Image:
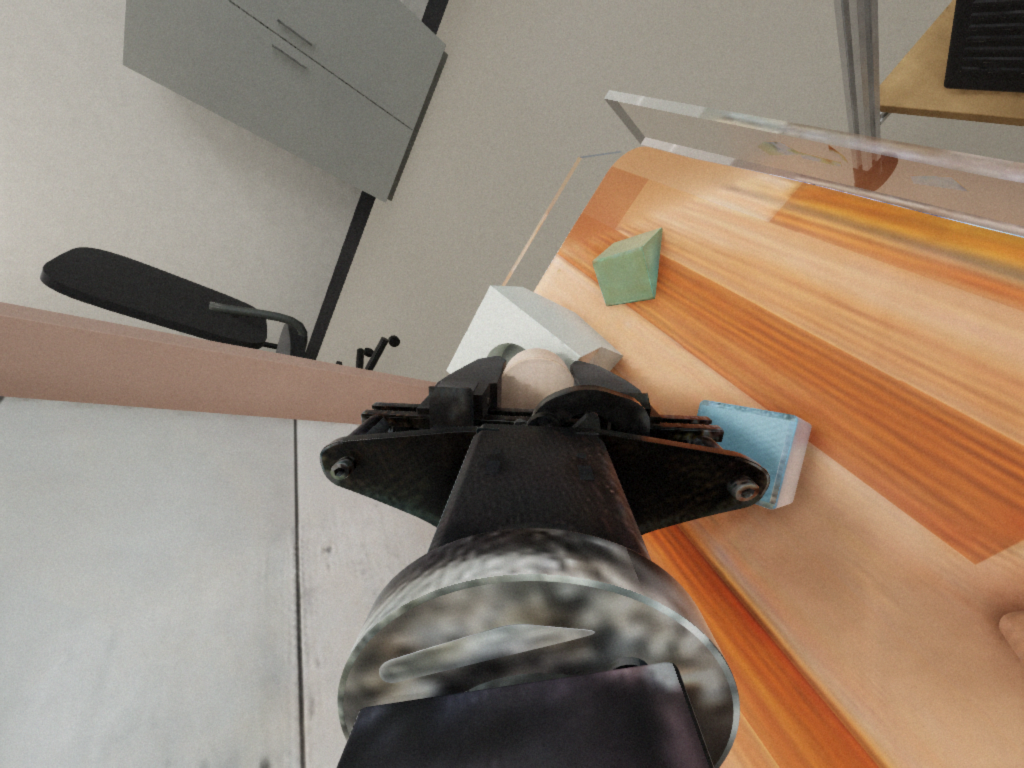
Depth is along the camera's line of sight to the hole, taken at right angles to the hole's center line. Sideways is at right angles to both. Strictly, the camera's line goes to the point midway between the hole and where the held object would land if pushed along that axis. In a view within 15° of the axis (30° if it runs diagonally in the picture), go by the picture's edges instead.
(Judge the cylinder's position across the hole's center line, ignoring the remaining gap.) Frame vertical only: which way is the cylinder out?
Toward the bottom
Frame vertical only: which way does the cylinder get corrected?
Toward the top
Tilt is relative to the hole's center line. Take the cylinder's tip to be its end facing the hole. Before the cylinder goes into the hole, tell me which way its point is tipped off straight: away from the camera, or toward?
Away
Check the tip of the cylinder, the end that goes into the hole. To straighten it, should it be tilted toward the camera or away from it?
Toward the camera
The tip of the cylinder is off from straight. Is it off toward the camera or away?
away
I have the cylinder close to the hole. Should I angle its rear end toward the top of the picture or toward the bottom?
Top
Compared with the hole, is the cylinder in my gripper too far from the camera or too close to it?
It's too close to the camera.
